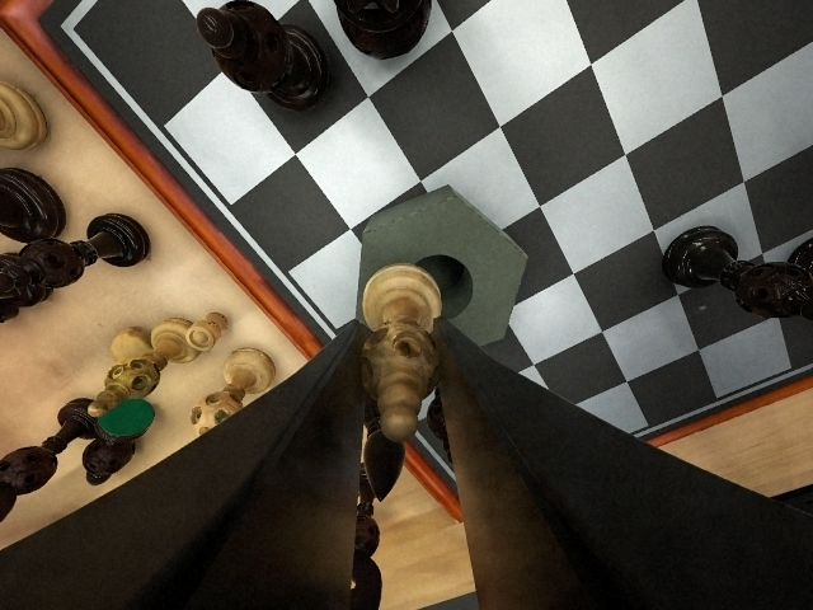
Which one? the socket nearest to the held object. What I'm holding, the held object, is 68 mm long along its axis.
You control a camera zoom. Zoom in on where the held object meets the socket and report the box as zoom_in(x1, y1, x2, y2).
zoom_in(210, 180, 570, 540)
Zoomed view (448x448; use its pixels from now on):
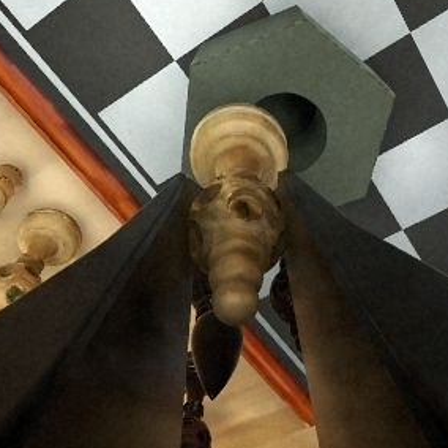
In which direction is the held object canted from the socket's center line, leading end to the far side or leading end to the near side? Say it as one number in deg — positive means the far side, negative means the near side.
+0.2
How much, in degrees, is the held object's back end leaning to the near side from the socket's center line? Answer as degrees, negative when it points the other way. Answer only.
+0.2
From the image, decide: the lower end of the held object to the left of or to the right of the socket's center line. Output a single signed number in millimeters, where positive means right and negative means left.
-13.7
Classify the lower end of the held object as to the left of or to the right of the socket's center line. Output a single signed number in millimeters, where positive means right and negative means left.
-13.7
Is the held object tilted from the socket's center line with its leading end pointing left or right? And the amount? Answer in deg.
0.5° left
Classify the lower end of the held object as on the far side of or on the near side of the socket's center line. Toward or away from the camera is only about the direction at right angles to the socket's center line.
near side
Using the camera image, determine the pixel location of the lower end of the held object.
(240, 147)
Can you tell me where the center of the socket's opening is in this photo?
(283, 136)
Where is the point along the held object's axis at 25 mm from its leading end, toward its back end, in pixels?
(238, 189)
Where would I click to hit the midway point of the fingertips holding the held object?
(230, 186)
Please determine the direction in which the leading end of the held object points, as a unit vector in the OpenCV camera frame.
[0.01, -0.43, 0.90]
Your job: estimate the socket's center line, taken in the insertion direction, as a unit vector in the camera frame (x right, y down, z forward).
[0.02, -0.43, 0.90]
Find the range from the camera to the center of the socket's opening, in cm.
14.7 cm
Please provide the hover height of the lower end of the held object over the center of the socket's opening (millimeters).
15.9
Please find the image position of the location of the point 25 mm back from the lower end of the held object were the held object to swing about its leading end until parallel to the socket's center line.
(237, 189)
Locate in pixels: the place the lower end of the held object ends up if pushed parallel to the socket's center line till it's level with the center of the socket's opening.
(241, 127)
